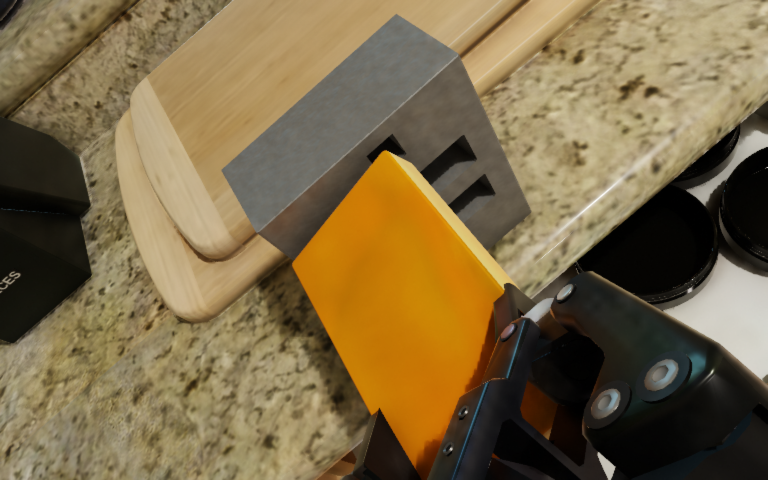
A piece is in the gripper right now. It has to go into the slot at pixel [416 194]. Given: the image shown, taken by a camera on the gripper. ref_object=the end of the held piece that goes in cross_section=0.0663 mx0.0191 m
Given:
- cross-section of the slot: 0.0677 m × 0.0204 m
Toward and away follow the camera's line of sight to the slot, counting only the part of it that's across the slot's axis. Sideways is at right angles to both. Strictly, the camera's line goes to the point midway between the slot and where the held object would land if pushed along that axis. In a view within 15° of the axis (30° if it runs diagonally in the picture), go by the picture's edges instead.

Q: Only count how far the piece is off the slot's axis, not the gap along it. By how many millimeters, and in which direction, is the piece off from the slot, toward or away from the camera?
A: 28 mm toward the camera
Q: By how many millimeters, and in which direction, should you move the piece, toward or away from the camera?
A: 28 mm away from the camera
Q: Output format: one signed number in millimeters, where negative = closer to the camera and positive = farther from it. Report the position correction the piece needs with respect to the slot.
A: 28
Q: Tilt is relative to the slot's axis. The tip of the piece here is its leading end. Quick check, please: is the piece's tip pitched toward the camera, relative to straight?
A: Yes
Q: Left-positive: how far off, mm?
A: 28 mm
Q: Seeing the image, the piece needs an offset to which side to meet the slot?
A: The right
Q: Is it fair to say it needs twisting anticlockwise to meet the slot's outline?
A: No
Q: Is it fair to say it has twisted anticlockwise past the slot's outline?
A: Yes
